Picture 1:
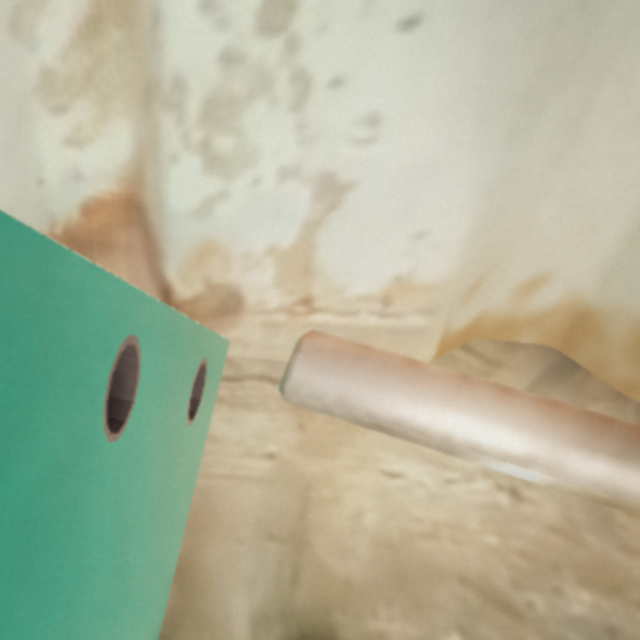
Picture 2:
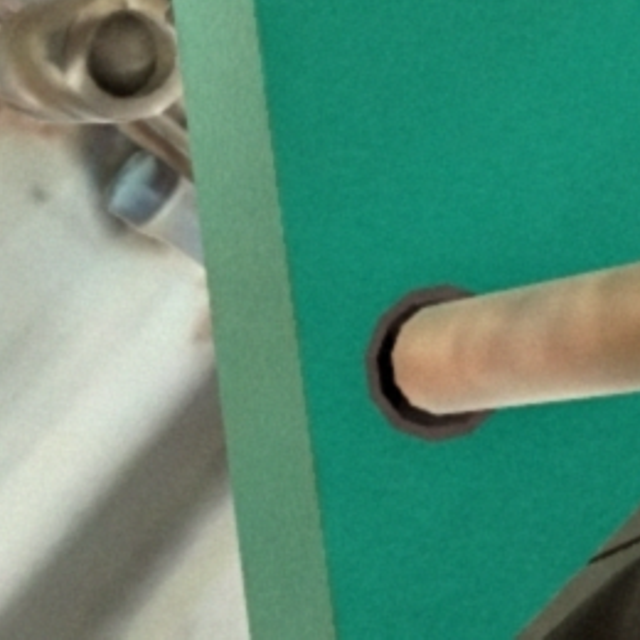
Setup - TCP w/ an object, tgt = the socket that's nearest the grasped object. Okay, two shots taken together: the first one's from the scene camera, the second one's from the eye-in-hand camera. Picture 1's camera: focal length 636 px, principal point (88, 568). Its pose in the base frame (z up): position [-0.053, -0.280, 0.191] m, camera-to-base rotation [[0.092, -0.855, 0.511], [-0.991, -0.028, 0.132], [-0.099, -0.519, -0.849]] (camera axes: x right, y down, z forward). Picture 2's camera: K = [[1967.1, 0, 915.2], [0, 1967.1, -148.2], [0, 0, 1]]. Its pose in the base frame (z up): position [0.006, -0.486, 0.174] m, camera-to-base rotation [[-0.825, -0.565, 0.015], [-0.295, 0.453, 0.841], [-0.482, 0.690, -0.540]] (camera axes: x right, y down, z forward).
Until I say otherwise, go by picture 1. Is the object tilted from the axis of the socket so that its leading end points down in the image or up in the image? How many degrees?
up, 7°
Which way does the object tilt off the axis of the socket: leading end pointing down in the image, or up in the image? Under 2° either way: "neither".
up
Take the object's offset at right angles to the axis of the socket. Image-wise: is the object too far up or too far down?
Too far up
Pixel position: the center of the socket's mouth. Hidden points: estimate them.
(123, 390)
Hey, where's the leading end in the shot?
(289, 363)
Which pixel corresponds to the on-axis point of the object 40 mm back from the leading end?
(605, 461)
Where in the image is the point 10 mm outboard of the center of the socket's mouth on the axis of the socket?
(186, 403)
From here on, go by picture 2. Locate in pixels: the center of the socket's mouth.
(440, 362)
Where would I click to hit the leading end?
(436, 359)
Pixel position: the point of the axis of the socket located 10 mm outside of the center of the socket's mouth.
(472, 355)
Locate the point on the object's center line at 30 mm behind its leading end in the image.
(593, 333)
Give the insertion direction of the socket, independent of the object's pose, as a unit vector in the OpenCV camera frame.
[-0.52, 0.27, 0.81]
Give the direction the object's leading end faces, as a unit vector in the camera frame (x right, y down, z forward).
[-0.61, 0.26, 0.74]
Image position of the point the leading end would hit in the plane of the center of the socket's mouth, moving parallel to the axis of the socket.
(365, 373)
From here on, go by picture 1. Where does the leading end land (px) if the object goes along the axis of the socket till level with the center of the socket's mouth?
(134, 335)
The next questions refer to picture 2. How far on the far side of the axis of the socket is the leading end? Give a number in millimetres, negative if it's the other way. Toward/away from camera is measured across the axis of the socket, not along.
-8.0
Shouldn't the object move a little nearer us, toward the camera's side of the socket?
No
